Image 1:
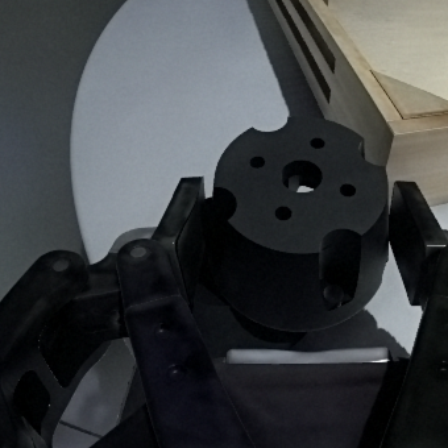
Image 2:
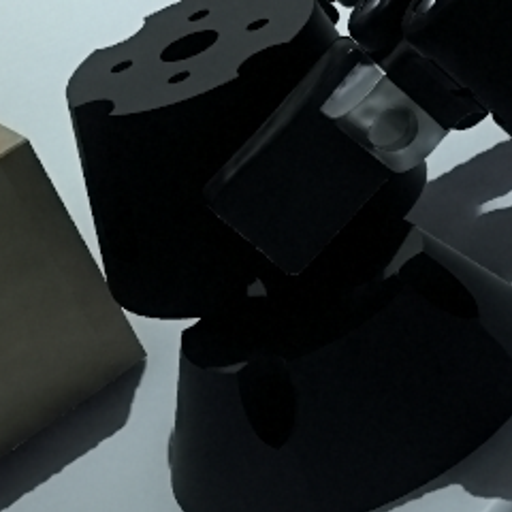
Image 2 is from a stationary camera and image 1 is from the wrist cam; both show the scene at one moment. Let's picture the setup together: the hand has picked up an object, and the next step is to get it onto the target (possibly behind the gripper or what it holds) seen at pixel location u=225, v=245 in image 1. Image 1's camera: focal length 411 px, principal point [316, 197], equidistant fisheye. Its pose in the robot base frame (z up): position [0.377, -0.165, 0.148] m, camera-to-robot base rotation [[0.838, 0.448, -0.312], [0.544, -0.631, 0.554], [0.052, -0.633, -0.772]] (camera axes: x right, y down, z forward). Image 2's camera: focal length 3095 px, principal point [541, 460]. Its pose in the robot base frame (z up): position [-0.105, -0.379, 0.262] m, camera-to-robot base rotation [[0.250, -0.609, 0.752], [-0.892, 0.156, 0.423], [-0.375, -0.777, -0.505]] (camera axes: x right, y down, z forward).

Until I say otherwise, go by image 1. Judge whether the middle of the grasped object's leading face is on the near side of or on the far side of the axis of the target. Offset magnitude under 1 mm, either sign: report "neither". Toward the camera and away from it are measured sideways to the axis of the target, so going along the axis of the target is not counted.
near side

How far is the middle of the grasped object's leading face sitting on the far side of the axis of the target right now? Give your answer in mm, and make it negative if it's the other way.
-4.7

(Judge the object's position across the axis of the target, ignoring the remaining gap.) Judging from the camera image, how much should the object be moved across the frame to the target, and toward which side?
25.4 mm toward the left

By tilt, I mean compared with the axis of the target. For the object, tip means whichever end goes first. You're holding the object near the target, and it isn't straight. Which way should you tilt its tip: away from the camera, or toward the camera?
toward

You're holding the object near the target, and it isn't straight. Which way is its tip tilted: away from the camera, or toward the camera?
away

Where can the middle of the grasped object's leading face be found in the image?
[298, 244]

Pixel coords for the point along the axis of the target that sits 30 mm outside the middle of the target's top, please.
[213, 190]

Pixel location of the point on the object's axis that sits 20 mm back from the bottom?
[299, 211]

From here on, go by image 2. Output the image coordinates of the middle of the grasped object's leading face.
[267, 223]

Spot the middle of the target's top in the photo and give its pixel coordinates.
[301, 291]

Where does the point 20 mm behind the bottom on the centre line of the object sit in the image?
[226, 129]

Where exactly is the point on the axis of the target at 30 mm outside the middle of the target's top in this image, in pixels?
[229, 150]

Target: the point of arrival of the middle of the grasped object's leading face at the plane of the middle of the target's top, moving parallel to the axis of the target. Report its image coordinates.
[274, 237]

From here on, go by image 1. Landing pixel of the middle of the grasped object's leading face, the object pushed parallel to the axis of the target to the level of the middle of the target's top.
[298, 249]
